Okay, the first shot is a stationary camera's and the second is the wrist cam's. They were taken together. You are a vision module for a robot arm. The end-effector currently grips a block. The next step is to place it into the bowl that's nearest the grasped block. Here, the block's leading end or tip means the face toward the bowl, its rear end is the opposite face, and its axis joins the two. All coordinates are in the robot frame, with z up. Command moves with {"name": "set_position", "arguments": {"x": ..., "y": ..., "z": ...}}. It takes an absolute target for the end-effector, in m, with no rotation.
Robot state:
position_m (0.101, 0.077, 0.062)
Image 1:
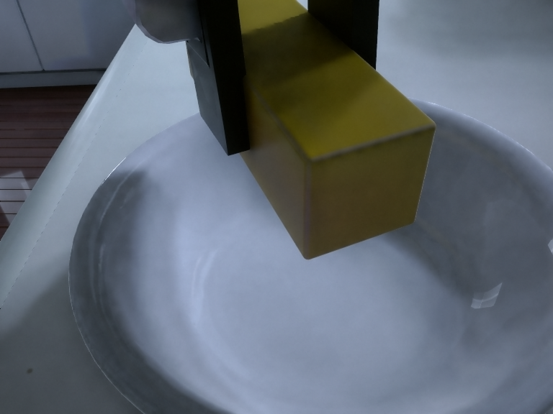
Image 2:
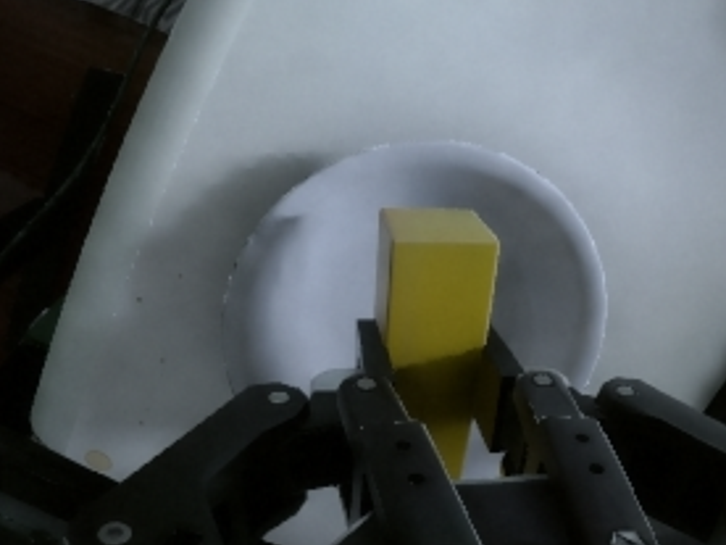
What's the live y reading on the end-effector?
0.077
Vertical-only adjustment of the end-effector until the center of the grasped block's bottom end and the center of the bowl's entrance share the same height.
{"name": "set_position", "arguments": {"x": 0.101, "y": 0.077, "z": 0.043}}
